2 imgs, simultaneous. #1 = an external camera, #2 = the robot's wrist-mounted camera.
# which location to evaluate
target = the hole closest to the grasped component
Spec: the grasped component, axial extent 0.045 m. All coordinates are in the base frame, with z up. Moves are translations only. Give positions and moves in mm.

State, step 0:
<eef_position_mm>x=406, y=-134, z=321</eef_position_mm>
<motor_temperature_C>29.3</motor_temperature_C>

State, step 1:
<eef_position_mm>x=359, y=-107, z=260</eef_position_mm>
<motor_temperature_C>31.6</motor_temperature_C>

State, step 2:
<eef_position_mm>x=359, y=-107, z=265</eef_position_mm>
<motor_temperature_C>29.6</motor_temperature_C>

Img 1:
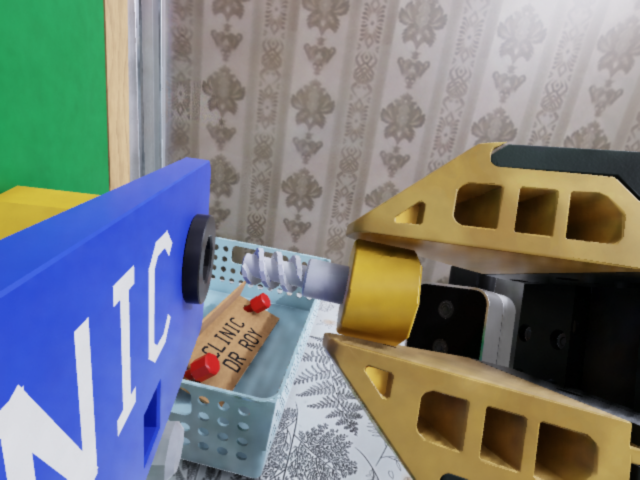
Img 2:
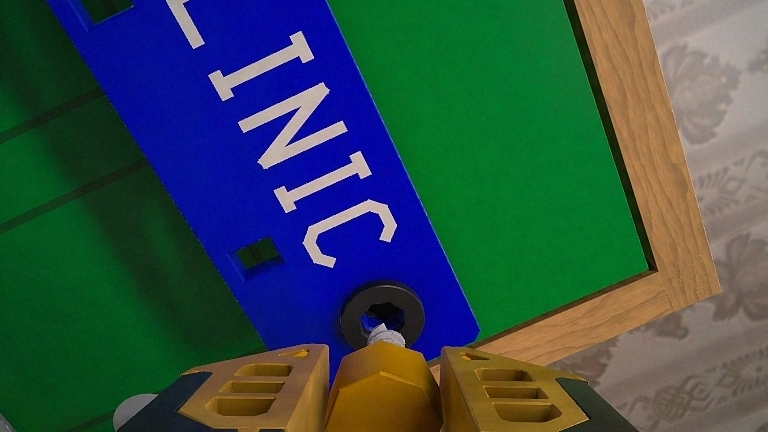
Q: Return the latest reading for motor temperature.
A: 29.6 C
